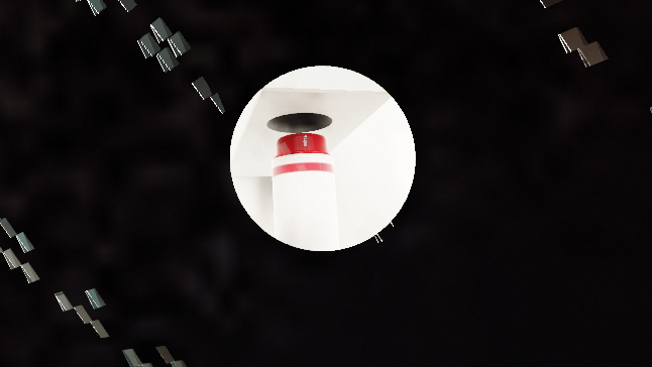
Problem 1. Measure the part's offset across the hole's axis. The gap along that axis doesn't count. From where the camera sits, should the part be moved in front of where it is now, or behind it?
in front

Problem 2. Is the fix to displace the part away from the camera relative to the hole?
No

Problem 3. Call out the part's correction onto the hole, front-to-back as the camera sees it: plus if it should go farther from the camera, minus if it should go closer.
-3.4 mm
